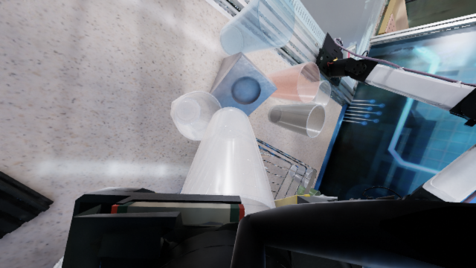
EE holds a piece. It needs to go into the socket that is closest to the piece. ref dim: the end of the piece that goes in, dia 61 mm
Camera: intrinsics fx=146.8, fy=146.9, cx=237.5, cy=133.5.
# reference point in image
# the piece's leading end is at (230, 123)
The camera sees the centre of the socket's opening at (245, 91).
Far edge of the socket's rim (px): (245, 104)
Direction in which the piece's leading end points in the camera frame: [-0.02, -0.62, 0.78]

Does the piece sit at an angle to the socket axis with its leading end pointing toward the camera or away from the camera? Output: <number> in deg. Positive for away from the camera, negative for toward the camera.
+3

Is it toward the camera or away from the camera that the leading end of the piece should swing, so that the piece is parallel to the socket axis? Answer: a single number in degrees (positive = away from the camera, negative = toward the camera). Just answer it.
-3
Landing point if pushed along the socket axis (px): (231, 91)

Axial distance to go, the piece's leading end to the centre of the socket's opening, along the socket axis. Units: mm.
Hard to tell at this size: about 100 to 133 mm. A closer look would settle it.

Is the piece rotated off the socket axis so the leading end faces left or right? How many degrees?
0°
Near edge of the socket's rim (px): (245, 76)
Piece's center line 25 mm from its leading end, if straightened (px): (229, 134)
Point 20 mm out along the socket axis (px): (246, 96)
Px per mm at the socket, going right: 0.5
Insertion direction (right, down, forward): [-0.02, -0.67, 0.75]
